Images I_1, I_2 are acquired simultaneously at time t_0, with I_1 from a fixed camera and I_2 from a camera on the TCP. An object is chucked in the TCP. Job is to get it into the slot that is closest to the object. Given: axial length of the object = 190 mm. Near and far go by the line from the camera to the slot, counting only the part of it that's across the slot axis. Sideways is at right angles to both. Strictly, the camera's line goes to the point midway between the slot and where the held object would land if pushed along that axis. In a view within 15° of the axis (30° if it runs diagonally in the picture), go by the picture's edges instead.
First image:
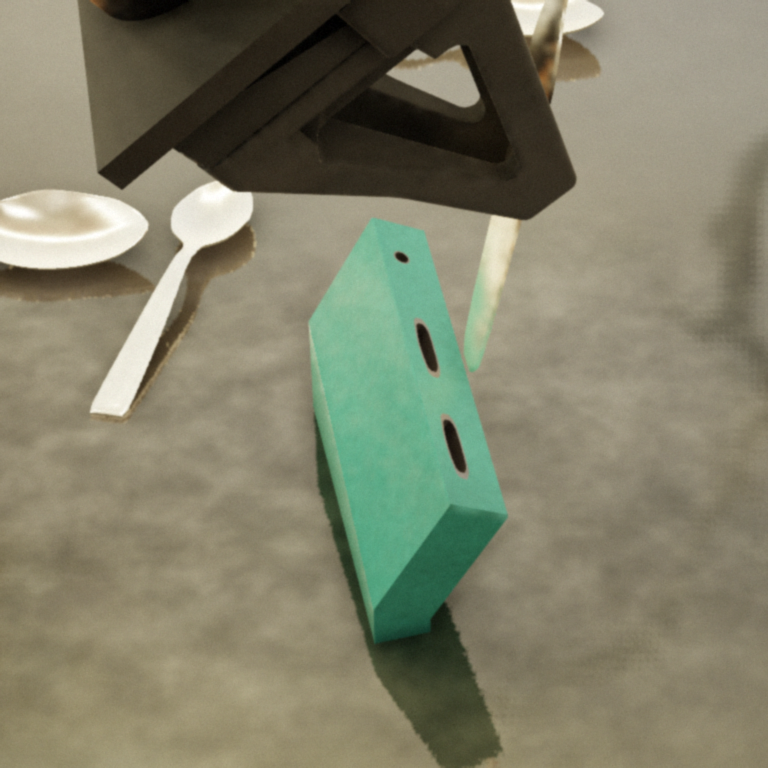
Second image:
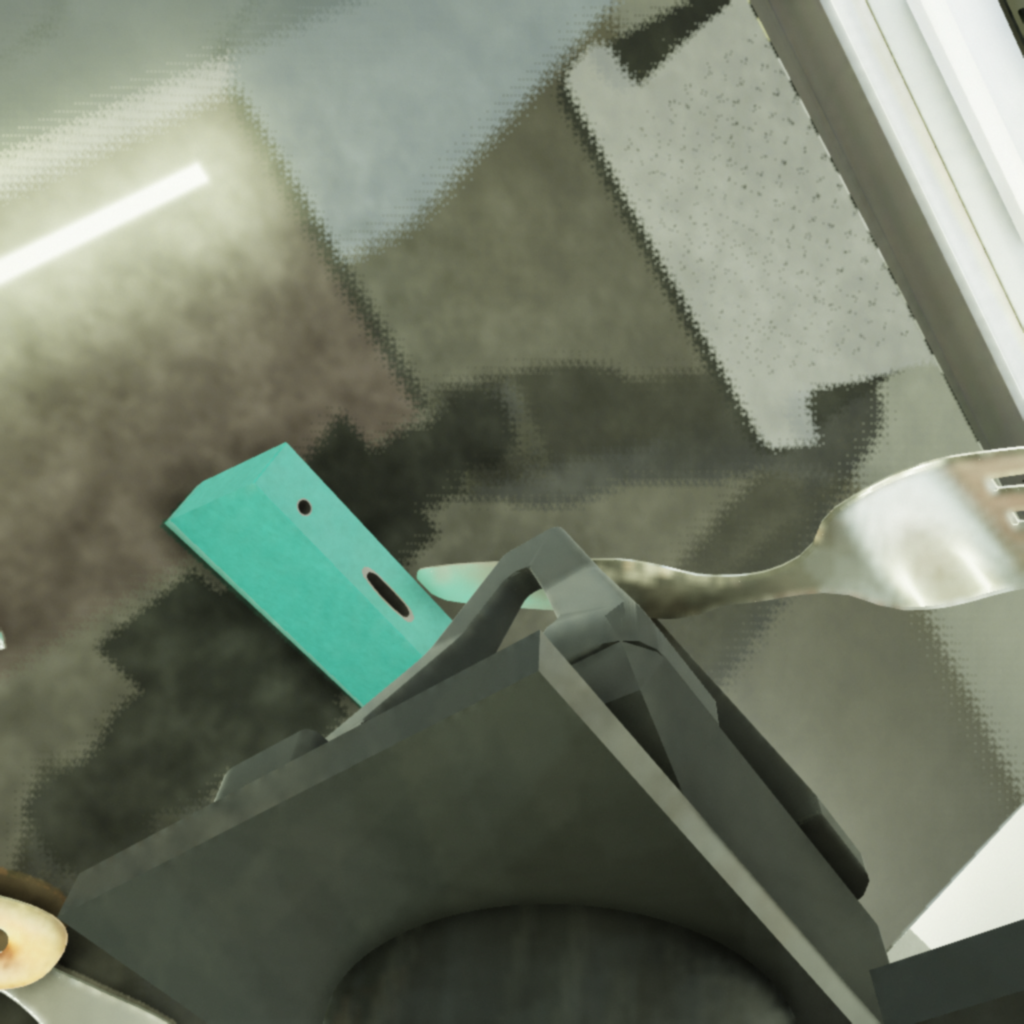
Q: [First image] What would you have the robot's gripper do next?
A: Tilt the object's back end 14.5° right and 6.7° away from the camera, pivoting on its leading end. Shift the object 10.1 mm left. Then slide it straight in.
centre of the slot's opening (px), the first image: [426, 347]
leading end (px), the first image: [468, 363]
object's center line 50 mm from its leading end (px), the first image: [515, 191]
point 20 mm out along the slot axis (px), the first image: [466, 287]
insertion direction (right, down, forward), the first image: [-0.44, 0.67, 0.60]
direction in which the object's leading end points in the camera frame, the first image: [-0.18, 0.73, 0.66]
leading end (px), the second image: [424, 585]
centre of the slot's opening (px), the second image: [388, 595]
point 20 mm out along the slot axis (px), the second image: [443, 580]
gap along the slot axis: 2.9 mm
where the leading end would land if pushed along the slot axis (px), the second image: [417, 587]
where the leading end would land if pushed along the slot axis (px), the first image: [462, 372]
